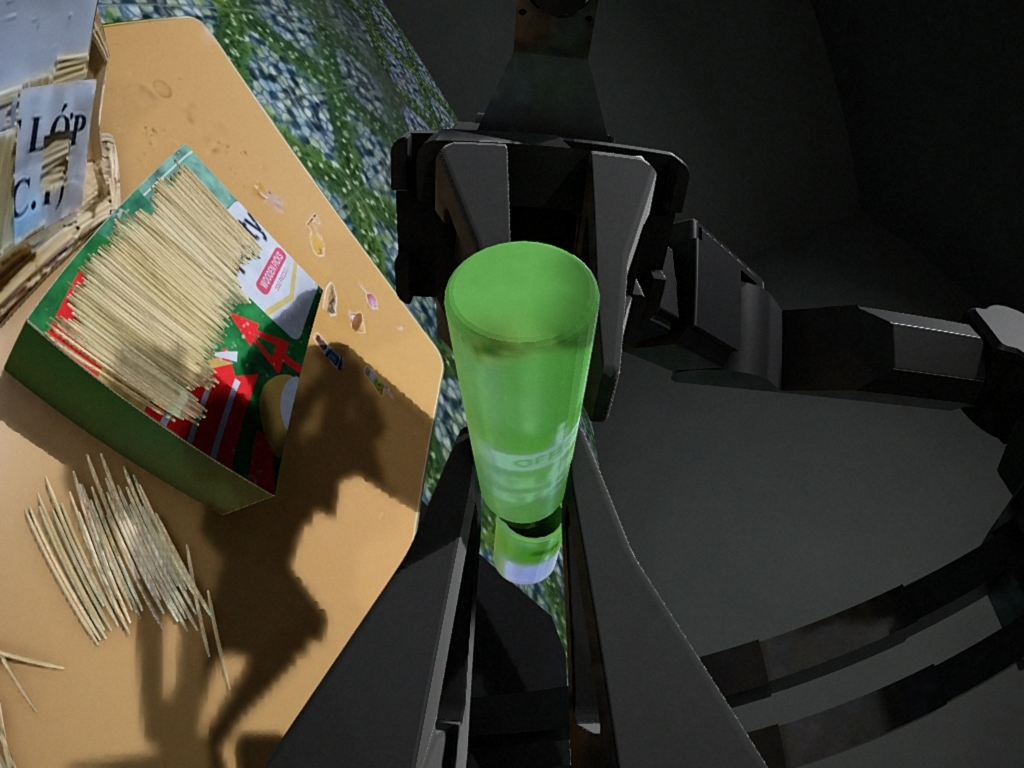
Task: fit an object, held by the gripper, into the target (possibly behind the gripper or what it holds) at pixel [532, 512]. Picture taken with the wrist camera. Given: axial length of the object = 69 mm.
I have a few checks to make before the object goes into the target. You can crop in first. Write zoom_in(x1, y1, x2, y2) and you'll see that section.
zoom_in(340, 340, 680, 680)
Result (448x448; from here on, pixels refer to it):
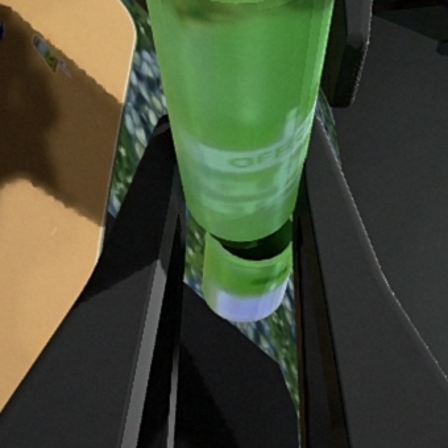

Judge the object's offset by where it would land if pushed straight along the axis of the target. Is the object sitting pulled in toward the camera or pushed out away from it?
Pulled in toward the camera, 6.0 mm.

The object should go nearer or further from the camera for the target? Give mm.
Further, 6.0 mm.

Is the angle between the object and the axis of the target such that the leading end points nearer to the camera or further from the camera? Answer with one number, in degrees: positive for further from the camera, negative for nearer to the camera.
16

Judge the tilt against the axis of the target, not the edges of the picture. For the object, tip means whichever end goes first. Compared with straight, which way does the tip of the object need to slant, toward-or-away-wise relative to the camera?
Toward the camera

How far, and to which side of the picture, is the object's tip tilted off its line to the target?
3° to the right

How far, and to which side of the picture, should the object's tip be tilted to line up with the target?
3° to the left
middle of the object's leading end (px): x=241, y=210
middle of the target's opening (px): x=254, y=227
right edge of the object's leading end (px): x=282, y=215
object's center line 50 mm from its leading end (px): x=240, y=48
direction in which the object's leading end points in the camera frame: [0.02, 0.57, 0.82]

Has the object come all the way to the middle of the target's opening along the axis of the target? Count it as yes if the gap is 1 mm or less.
no
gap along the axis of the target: 13.0 mm
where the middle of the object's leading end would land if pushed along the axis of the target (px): x=236, y=249
